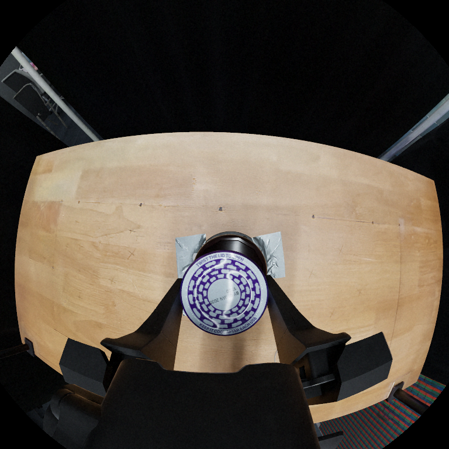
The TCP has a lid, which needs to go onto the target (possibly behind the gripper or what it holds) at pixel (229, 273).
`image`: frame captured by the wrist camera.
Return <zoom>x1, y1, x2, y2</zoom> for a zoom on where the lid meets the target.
<zoom>150, 230, 320, 400</zoom>
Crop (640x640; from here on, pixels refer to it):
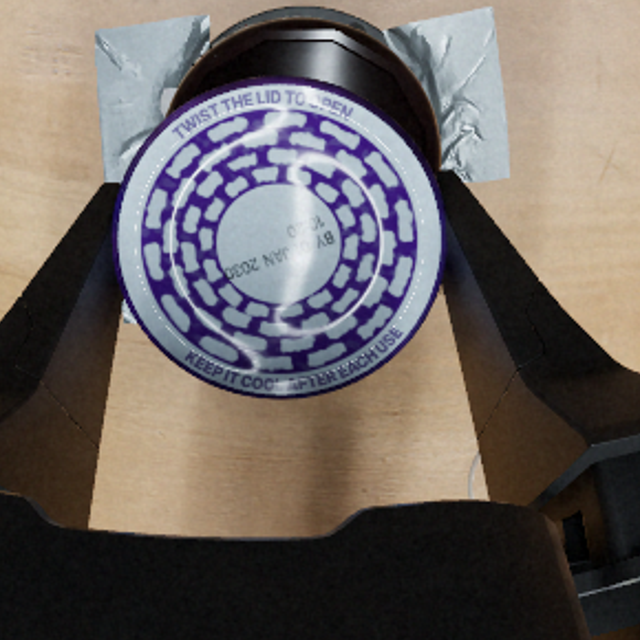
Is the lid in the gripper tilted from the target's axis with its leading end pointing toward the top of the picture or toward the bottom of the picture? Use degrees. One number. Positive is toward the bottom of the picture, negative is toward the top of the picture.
1
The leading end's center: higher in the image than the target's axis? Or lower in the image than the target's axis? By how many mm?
lower, 14.1 mm
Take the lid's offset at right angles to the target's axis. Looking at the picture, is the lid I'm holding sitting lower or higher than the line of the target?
lower
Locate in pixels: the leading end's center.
(279, 237)
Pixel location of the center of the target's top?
(298, 166)
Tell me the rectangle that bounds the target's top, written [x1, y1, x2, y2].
[162, 29, 436, 298]
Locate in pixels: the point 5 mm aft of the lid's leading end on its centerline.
(279, 241)
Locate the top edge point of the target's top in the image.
(298, 27)
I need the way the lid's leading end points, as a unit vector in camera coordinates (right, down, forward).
[0.03, 0.19, 0.98]
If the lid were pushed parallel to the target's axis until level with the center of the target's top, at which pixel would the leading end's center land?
(281, 231)
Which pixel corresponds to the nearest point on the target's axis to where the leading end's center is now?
(298, 169)
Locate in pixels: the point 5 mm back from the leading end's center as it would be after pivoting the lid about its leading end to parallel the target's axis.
(278, 242)
